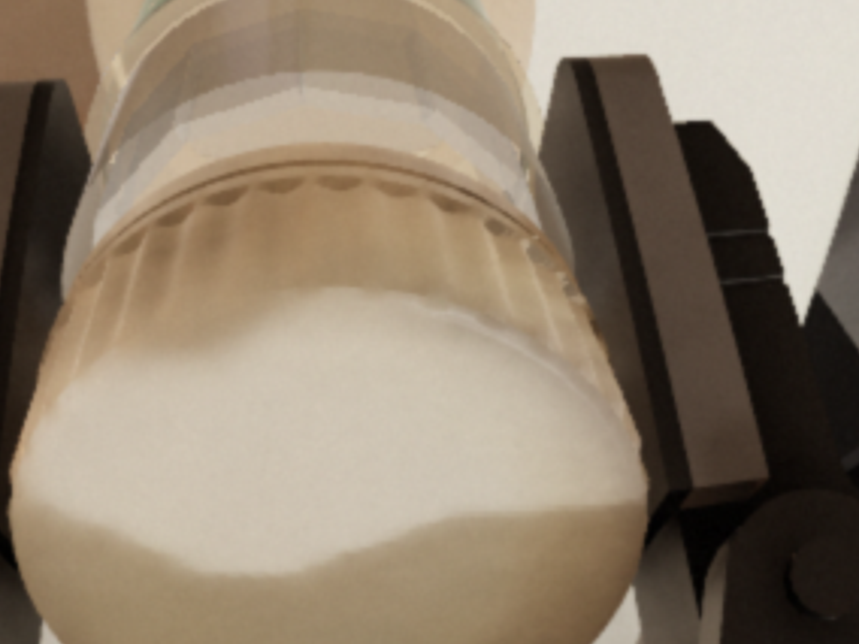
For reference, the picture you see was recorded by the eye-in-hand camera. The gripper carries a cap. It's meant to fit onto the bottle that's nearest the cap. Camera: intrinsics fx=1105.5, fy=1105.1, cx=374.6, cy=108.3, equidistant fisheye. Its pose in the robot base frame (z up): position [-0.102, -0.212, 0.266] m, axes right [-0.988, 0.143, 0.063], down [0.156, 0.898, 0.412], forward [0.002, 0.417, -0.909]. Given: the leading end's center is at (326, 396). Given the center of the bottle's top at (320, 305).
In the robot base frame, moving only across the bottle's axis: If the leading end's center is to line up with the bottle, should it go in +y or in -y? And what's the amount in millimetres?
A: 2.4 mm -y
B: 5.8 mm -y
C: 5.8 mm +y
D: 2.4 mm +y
B

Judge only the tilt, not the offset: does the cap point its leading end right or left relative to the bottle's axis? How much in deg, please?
0°

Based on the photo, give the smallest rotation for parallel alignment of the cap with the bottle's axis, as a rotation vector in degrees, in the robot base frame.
[-5, 0, 0]

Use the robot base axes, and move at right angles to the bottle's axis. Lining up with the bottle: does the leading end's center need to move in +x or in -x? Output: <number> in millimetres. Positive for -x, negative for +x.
0.6

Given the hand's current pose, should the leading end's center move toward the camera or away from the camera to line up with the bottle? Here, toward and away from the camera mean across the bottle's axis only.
Toward

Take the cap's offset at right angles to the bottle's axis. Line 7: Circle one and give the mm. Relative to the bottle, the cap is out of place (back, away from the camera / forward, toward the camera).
Back, away from the camera, 5.9 mm

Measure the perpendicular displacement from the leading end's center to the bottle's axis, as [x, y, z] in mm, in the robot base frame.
[-0.6, -5.8, 0.0]

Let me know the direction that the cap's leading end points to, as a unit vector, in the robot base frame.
[0.01, 0.09, -1.00]

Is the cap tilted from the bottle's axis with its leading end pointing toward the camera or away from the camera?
Away

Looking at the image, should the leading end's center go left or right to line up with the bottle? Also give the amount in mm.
Left, 0.2 mm

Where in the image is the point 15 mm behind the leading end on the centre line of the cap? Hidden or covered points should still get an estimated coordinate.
(330, 525)

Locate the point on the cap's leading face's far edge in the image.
(334, 591)

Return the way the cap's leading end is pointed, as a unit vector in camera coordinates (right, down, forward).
[-0.06, -0.33, 0.94]

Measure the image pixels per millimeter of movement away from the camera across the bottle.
11.0

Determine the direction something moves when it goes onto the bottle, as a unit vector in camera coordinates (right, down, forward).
[-0.06, -0.41, 0.91]

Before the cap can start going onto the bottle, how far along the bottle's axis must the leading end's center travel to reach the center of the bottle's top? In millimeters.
3.5 mm

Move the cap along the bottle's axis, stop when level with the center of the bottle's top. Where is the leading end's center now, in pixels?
(324, 367)

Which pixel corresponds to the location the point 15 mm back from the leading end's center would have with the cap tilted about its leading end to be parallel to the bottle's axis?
(332, 540)
